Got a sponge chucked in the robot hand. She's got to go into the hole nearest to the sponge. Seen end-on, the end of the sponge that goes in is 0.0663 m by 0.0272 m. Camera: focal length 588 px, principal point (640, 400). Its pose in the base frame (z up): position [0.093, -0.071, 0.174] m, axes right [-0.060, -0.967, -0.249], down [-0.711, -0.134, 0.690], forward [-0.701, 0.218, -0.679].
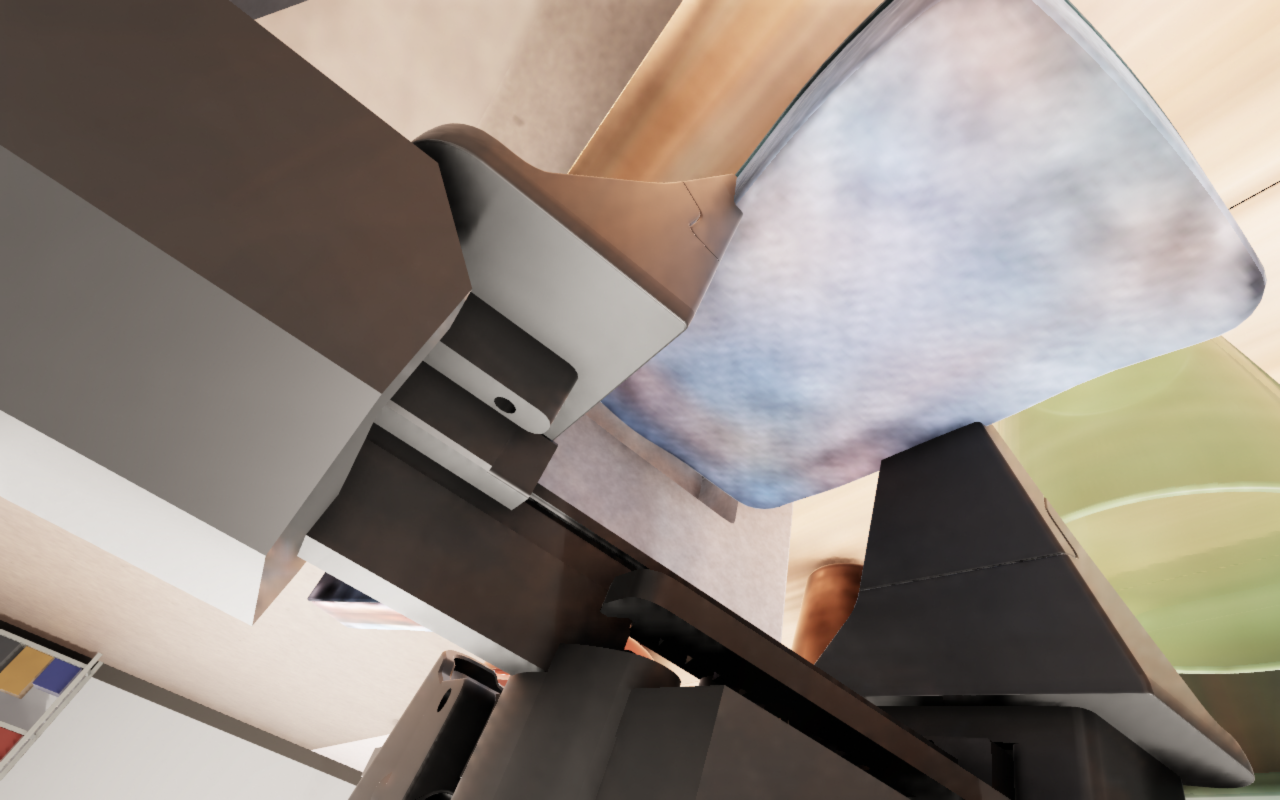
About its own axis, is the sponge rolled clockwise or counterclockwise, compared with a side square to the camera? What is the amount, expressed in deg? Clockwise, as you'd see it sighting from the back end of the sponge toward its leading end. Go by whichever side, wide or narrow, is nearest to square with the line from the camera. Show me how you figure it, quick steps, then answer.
Across its leading end, its midline runs from (598, 359) to (746, 469)
Square to the camera, that would run from (621, 337) to (730, 496)
So it's rolled about 26° counterclockwise
Answer: 26° counterclockwise

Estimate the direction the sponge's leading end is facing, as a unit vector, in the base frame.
[-0.78, 0.62, -0.07]

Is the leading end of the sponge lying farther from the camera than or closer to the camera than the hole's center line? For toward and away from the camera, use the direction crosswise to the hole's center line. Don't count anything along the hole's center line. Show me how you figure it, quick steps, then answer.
Leading end at (675, 416), hole at (660, 426)
Gap along the axis ≈ 10.0 mm
Pushed straight in, it lands at (652, 430)
Its miss has a component of 10.0 px closer to the camera
Scale that way ≈ 2.31 px/mm
Offset = 10.0 / 2.31 = 4.3 mm
Answer: Closer

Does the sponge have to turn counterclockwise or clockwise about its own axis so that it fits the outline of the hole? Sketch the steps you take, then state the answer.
Across its leading end, its midline runs from (598, 359) to (746, 469)
Matched to the hole, that would run from (597, 361) to (747, 466)
So it's rolled about 2° clockwise
Answer: Counterclockwise

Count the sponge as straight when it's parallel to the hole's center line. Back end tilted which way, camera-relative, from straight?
Toward the camera.

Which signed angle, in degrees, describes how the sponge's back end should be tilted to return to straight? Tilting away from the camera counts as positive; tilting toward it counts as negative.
+6°

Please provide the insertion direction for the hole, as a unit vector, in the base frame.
[-0.72, 0.69, 0.00]

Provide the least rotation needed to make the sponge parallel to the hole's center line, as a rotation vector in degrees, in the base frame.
[3, 3, -5]

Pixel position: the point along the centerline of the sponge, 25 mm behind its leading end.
(736, 375)

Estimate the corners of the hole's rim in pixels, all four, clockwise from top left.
(586, 322), (746, 454), (734, 527), (551, 389)

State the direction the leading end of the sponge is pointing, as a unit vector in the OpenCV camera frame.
[-0.54, 0.42, 0.73]

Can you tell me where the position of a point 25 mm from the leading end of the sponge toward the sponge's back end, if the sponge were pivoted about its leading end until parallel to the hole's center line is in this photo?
(744, 375)

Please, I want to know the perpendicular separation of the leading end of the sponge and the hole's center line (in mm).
4.3
